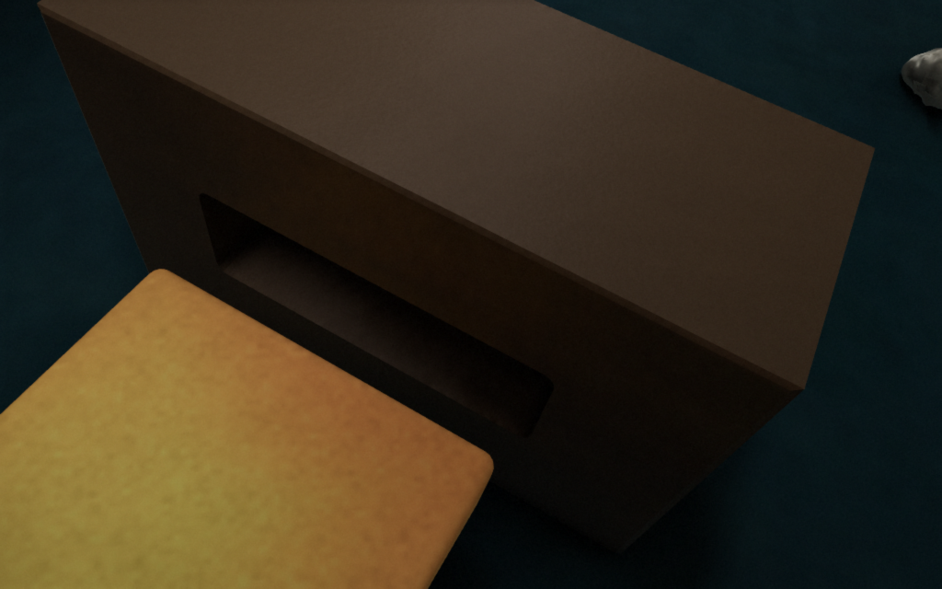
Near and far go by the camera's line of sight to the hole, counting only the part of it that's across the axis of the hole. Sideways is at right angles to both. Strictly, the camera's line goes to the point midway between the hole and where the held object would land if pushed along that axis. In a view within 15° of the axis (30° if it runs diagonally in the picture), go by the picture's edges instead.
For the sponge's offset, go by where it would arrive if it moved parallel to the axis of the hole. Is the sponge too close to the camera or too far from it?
Too far
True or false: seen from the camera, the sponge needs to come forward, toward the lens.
True
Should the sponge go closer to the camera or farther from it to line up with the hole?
Closer
